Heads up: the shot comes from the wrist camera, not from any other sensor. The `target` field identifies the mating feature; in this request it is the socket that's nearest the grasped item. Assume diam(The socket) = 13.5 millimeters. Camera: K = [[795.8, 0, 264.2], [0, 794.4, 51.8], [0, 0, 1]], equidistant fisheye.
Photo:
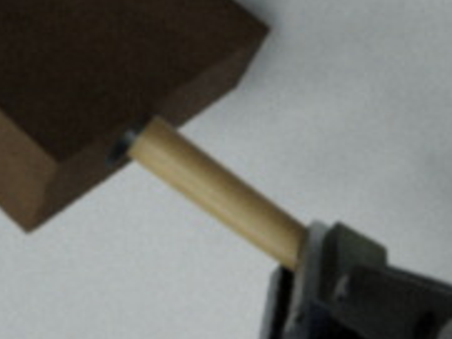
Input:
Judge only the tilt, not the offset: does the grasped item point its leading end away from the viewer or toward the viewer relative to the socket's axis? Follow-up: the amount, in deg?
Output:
Toward, 6°
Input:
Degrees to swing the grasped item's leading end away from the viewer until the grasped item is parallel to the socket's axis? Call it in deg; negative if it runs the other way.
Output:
+6
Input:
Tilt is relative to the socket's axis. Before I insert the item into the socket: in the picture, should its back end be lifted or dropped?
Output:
Dropped
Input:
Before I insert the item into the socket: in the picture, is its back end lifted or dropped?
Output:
Lifted
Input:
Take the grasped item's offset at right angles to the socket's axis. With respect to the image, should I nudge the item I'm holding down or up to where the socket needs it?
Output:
down
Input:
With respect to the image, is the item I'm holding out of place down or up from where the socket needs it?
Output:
up
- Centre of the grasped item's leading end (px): x=143, y=136
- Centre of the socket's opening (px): x=124, y=145
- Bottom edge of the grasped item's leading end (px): x=128, y=155
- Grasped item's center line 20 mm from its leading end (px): x=205, y=181
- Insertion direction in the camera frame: [-0.77, -0.60, 0.20]
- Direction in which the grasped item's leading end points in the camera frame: [-0.81, -0.58, 0.08]
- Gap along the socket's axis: 2.5 mm
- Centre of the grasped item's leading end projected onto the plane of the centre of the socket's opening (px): x=136, y=130
